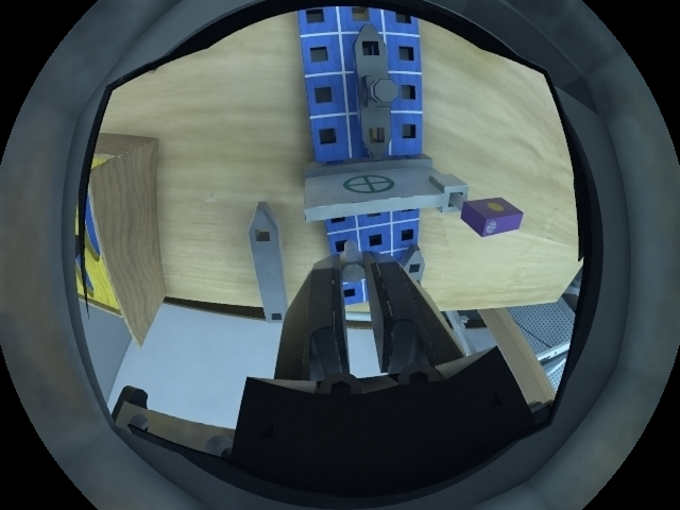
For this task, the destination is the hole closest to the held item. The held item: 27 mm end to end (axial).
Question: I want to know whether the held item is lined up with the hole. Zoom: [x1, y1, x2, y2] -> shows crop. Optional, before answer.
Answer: [290, 200, 400, 310]
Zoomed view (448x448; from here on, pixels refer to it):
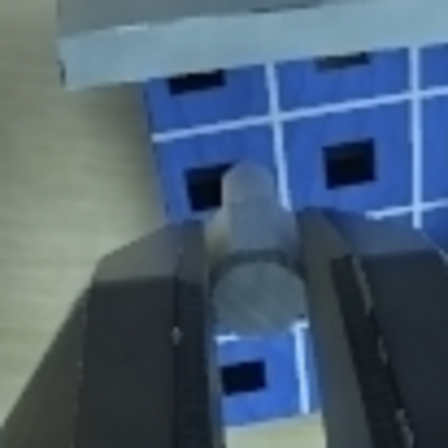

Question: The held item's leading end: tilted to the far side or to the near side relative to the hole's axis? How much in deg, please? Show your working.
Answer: If it were straight, the held item would be seen about 35° from end-on
It's seen about 28° from end-on
Its rear end leans 35 - 28 = 7° to the near side, so its leading end points to the far side
Final answer: Far side, 7 degrees

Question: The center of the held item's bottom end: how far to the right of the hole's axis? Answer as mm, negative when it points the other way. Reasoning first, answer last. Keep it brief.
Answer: Leading end at (247, 174), hole at (194, 66)
Gap along the axis ≈ 27.1 mm
Pushed straight in, it lands at (219, 73)
Its miss has a component of 23.2 px right
Scale that way ≈ 6.87 px/mm
Offset = 23.2 / 6.87 = 3.4 mm
Final answer: 3.4

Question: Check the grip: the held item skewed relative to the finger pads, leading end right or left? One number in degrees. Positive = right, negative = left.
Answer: 2

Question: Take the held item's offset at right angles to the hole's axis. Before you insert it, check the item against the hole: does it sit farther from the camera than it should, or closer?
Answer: Farther

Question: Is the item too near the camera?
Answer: No

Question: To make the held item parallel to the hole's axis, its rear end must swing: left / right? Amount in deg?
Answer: Right, 5 degrees

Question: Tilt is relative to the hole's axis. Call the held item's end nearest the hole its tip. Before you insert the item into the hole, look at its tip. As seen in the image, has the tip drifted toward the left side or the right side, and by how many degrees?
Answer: The right side, 5 degrees
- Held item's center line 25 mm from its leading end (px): (258, 289)
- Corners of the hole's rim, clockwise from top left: (163, 47), (217, 38), (224, 85), (171, 94)
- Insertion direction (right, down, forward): [-0.11, -0.59, 0.80]
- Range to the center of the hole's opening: 14.4 cm
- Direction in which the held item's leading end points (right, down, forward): [-0.01, -0.51, 0.86]
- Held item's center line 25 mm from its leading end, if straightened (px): (282, 306)
